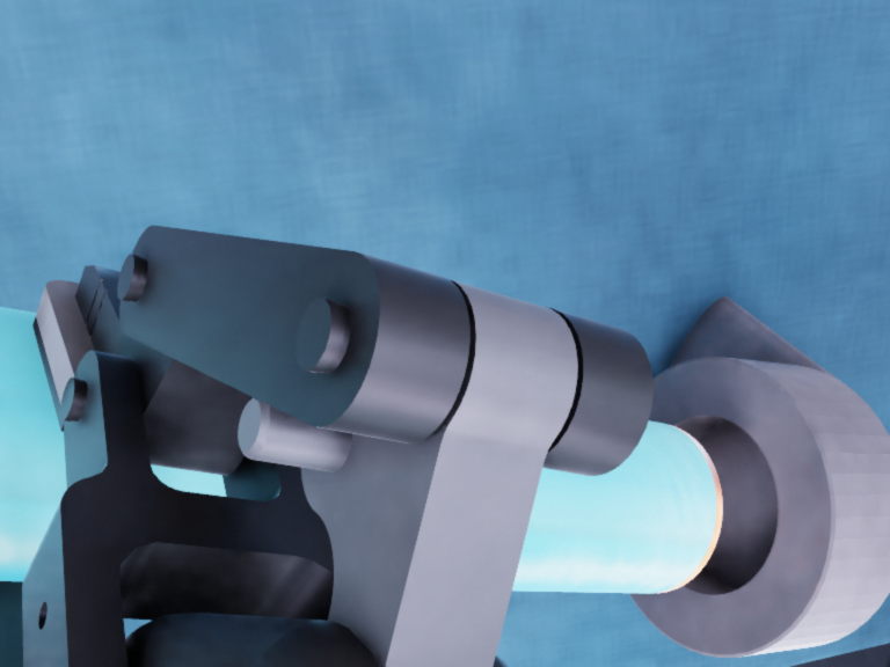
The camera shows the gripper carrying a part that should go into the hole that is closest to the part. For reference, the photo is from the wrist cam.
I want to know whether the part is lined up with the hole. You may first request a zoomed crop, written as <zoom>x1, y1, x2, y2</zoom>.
<zoom>460, 237, 890, 667</zoom>
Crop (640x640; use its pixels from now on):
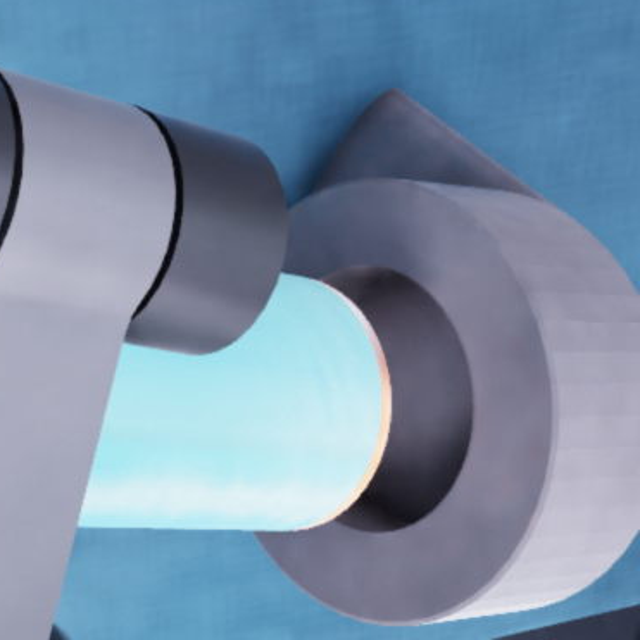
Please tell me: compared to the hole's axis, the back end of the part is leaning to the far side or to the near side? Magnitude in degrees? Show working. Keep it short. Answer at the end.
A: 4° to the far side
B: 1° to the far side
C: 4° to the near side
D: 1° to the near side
If it were straight, the part would be seen about 44° from end-on
It's seen about 40° from end-on
Its back end leans 44 - 40 = 4° to the near side, so its leading end points to the far side
Final answer: C
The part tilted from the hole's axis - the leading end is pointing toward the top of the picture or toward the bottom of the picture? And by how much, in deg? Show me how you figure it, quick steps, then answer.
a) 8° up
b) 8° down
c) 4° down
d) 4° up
Leading end at (288, 401)
30 mm back along its center line: (163, 389)
If it were straight, that would be at (152, 403)
The difference has a component of 14.2 px toward the top of the picture
At about 6.52 px/mm, that's 14.2 / 6.52 = 2.2 mm
Its back end leans asin(2.2 / 30) = 4° that way, so its leading end points toward the bottom of the picture
Final answer: c
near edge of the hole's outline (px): (473, 395)
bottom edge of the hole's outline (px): (371, 532)
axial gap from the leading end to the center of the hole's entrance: 18.3 mm
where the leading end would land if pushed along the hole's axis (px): (363, 400)
